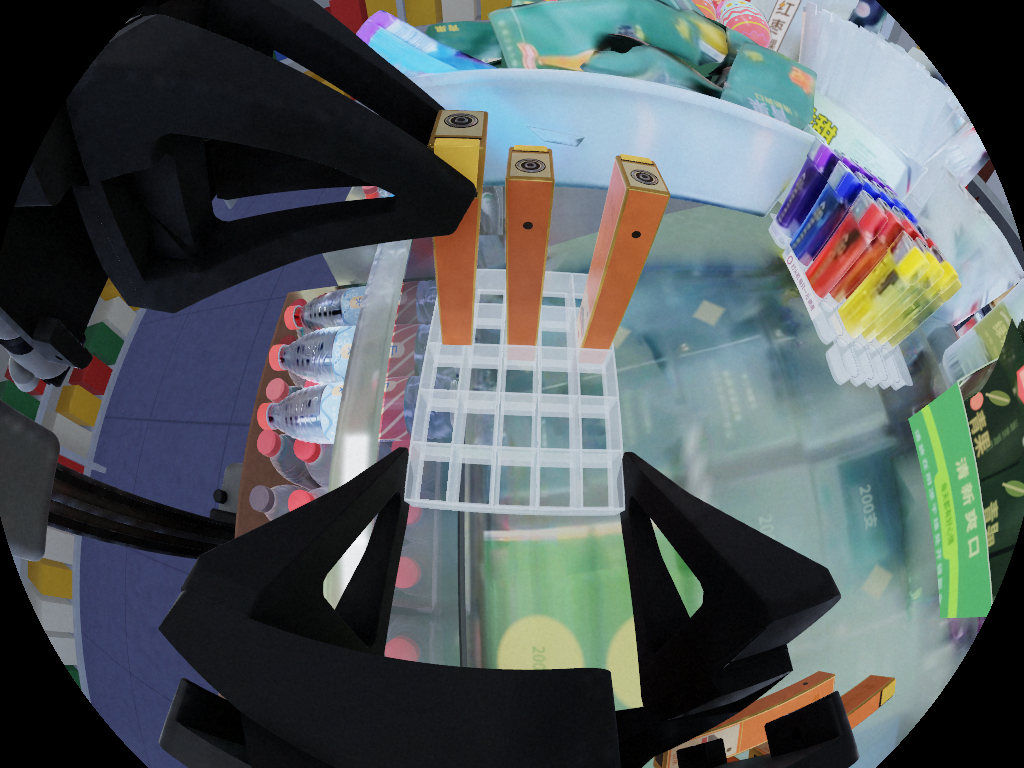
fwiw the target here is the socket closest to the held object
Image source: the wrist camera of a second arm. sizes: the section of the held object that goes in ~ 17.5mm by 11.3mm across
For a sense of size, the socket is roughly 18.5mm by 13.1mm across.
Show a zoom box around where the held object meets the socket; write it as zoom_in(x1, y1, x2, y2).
zoom_in(330, 170, 520, 360)
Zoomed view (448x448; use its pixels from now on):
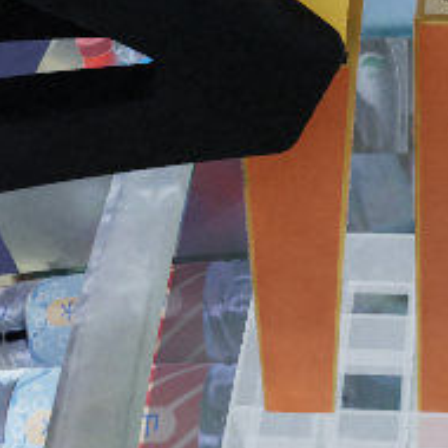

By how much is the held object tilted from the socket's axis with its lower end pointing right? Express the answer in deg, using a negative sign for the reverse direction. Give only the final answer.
-5

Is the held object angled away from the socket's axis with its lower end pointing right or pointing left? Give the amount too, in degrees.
5° left

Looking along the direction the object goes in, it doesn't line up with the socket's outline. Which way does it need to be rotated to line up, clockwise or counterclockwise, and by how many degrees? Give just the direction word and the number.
clockwise 4

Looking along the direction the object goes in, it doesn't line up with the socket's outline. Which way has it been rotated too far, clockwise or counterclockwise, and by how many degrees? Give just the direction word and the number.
counterclockwise 4

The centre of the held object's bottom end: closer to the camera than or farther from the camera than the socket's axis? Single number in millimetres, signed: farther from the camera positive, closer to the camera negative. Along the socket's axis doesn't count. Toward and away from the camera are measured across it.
-4

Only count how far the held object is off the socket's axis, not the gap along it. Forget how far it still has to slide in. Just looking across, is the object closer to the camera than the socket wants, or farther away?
closer

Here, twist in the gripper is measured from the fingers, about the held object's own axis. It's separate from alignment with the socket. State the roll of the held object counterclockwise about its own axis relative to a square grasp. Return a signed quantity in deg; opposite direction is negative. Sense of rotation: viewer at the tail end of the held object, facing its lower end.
-1

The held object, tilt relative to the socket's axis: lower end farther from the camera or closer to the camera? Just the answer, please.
Farther

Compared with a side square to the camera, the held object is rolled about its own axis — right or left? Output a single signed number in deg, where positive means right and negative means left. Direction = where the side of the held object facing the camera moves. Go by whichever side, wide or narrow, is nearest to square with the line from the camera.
-4
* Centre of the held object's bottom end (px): [302, 366]
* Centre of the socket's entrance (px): [281, 359]
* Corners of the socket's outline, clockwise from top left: [252, 315], [327, 316], [314, 407], [234, 405]
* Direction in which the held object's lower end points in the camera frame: [-0.12, 0.38, 0.92]
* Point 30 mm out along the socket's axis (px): [252, 230]
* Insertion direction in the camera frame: [0.00, 0.45, 0.89]
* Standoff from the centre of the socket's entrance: 1 mm
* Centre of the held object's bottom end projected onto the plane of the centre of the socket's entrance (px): [303, 372]
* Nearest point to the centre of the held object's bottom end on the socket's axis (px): [280, 353]
